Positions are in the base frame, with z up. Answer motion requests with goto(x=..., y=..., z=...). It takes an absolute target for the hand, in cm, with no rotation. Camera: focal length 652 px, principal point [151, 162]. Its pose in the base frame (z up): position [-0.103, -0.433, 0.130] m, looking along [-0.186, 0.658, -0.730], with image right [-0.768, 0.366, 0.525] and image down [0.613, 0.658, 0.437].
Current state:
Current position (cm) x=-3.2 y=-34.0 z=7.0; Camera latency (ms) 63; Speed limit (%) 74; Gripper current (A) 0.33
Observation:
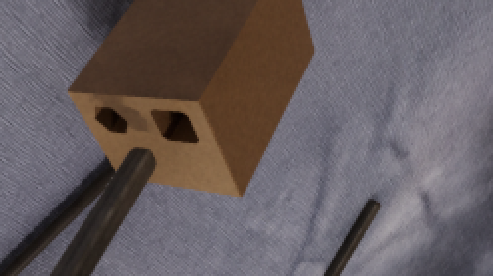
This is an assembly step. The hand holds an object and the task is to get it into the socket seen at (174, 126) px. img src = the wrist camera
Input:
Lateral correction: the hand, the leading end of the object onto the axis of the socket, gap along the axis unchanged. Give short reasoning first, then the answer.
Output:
Now at x=-3.2 y=-34.0 z=7.0
Move by x=-0.3 y=-0.4 z=0.6
x: -3.2 - 0.3 = -3.5
y: -34.0 - 0.4 = -34.4
z: 7.0 + 0.6 = 7.6
Answer: goto(x=-3.5, y=-34.4, z=7.6)
